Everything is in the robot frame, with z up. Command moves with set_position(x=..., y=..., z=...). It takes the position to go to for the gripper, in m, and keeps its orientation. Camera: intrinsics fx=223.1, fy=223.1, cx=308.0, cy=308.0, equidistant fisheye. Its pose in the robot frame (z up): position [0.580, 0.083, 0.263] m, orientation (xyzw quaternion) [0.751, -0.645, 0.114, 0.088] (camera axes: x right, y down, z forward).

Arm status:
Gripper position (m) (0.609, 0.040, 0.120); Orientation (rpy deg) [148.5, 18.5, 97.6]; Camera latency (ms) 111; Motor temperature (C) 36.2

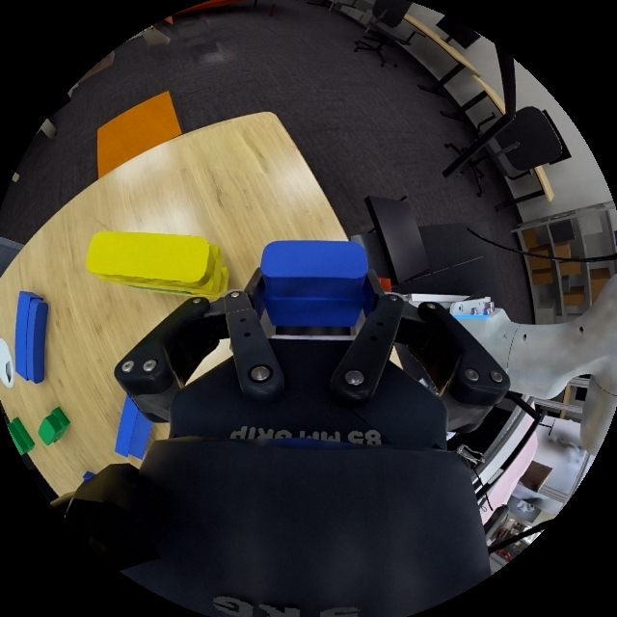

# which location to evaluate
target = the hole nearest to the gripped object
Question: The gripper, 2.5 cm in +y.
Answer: set_position(x=0.609, y=0.065, z=0.120)
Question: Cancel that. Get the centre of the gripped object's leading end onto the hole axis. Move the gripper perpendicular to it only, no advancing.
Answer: set_position(x=0.606, y=0.040, z=0.122)
